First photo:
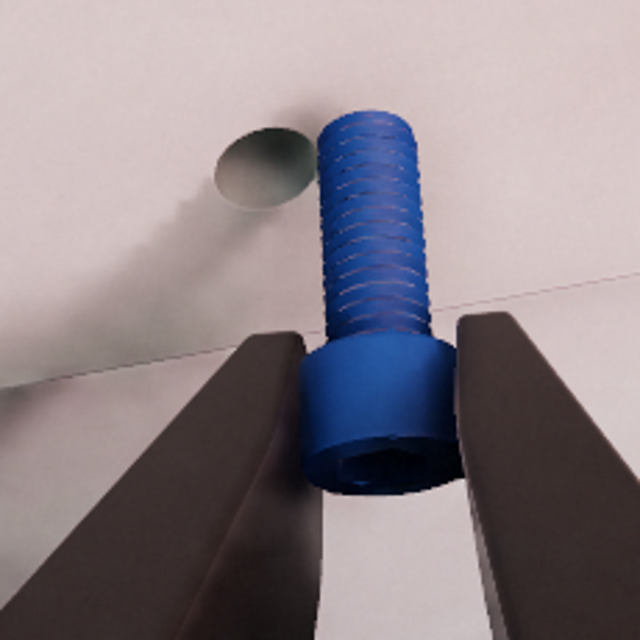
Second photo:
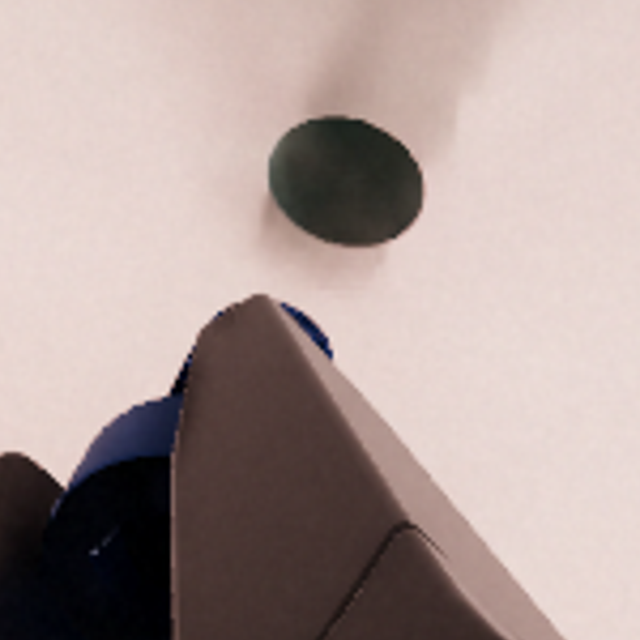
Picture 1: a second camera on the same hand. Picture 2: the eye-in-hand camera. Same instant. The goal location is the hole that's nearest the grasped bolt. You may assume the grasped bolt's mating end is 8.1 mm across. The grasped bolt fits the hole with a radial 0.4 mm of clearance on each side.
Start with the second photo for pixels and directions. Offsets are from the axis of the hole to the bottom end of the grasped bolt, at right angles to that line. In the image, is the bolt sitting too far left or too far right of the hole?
Left
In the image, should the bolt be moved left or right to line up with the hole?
Right
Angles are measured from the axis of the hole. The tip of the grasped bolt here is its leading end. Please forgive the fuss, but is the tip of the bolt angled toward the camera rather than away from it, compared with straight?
No
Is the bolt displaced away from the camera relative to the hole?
Yes
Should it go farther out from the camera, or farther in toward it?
Farther in toward the camera, 10 mm.
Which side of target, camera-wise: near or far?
Far.
